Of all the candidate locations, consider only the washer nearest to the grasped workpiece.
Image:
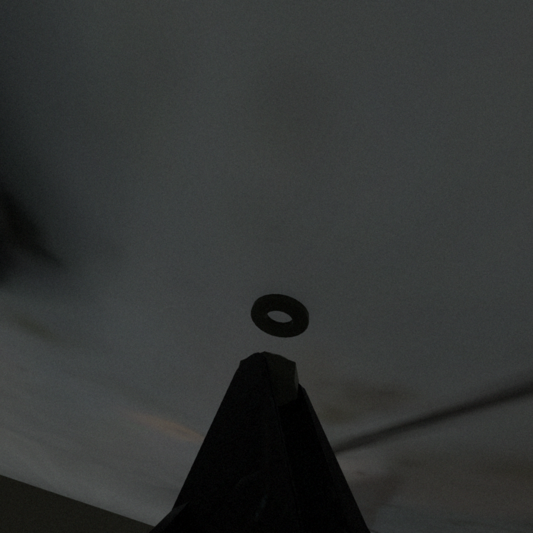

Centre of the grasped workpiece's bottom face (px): (270, 367)
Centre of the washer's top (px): (278, 320)
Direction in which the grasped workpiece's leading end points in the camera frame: [0.14, -0.59, 0.80]
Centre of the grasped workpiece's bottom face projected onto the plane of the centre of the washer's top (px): (279, 323)

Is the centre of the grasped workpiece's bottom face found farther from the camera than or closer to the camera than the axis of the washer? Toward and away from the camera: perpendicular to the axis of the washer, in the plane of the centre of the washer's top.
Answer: Farther

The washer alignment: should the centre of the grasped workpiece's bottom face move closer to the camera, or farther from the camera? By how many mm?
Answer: 2 mm closer

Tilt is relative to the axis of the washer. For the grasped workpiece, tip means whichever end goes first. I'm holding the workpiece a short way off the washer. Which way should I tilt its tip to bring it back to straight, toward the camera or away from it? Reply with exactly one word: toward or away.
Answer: toward

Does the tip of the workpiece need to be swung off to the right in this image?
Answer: Yes.

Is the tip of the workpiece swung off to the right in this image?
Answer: No.
